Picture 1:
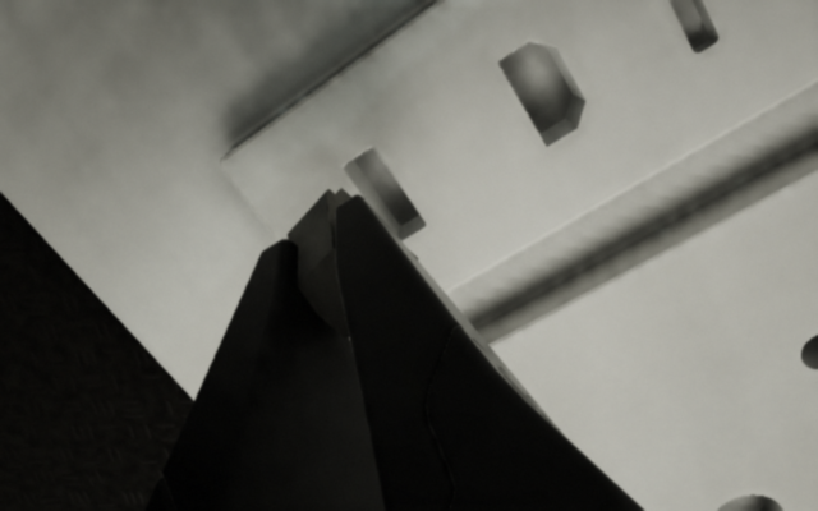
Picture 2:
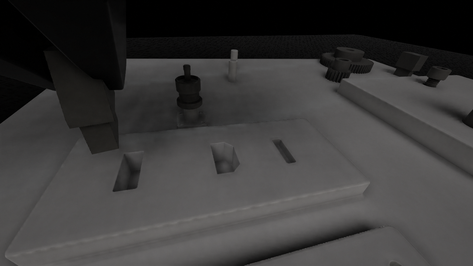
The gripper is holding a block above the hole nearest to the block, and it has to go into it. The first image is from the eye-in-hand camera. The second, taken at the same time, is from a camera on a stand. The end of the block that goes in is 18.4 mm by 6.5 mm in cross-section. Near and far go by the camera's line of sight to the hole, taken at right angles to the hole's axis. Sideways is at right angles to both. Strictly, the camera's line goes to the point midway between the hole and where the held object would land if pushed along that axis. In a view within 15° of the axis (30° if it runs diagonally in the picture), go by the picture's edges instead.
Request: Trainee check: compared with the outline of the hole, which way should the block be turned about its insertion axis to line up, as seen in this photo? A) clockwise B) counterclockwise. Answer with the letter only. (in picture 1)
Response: A

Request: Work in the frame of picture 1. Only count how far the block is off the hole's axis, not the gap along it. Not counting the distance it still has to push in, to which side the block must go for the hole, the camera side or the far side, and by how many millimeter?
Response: To the camera side, 3 mm.

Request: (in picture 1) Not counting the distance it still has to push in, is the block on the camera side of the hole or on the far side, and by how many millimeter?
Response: On the far side, 3 mm.

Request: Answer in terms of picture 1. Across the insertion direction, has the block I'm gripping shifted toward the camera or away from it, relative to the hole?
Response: It has shifted away from the camera.

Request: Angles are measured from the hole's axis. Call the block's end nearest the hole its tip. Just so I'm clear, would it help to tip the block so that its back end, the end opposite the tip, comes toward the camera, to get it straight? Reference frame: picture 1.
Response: No

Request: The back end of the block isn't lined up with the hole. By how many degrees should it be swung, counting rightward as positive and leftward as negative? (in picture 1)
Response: +2°

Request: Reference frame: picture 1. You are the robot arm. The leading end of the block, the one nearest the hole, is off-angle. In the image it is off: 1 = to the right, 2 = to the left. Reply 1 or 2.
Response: 1
